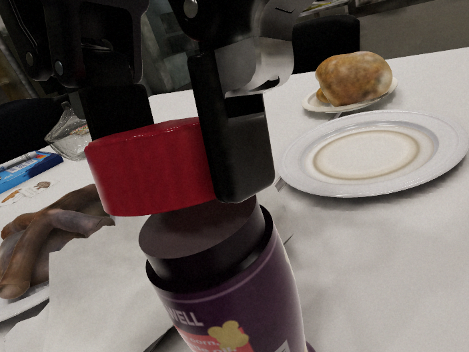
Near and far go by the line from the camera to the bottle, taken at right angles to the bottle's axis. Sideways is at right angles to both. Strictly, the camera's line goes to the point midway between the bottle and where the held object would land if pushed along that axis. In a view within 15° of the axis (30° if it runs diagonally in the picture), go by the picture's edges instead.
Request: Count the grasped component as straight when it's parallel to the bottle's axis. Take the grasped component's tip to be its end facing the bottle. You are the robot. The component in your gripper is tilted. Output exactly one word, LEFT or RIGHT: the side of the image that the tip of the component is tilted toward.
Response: LEFT

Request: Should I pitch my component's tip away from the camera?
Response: Yes.
